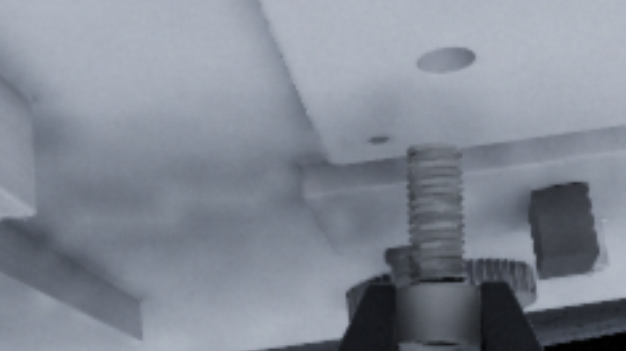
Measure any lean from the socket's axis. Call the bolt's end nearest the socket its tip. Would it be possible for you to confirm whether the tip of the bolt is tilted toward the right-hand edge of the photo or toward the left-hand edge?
It is tilted toward the right-hand edge.

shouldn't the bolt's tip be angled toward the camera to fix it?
no

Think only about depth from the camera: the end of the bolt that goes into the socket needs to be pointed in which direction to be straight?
Away from the camera

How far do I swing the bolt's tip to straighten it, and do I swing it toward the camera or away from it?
5°, away from the camera

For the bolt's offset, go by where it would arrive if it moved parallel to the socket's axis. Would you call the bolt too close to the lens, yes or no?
Yes

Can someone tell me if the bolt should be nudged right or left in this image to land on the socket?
It should be nudged right.
